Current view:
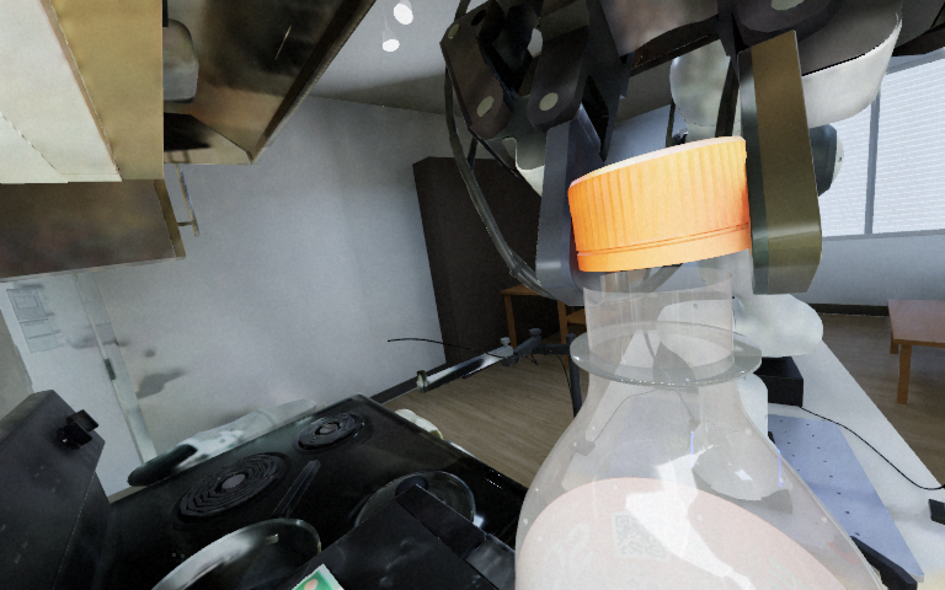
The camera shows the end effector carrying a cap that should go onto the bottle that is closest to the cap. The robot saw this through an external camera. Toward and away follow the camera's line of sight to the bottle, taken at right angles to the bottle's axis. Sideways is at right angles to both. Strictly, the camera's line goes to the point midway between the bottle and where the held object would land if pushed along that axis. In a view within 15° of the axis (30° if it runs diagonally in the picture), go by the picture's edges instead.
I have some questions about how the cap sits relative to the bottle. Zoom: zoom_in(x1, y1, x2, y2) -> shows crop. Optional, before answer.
zoom_in(505, 50, 945, 490)
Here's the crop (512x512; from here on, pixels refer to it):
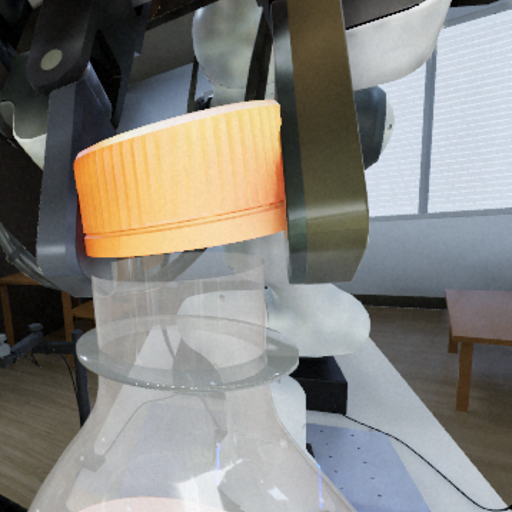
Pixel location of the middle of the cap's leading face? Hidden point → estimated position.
(180, 237)
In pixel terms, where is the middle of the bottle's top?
(174, 339)
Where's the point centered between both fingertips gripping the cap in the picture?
(177, 281)
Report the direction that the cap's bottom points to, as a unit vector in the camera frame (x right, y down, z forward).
[0.20, 0.97, 0.14]
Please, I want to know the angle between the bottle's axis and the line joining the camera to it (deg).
70°
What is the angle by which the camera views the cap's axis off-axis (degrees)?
83°
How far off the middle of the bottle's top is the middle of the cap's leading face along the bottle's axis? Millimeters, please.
17.5 mm
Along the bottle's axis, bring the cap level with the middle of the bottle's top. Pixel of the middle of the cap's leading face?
(185, 339)
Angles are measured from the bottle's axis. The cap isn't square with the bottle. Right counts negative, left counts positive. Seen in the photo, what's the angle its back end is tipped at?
4°
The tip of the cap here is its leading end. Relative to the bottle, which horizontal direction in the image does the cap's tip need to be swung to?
Left
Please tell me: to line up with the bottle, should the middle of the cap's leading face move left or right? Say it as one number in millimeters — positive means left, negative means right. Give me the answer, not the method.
1.6
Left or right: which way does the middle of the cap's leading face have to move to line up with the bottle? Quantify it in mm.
left, 1.6 mm
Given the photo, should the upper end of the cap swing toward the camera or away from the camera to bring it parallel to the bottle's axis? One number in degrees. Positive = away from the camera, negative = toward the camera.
0
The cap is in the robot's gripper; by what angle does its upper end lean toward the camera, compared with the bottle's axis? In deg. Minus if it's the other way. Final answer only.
0
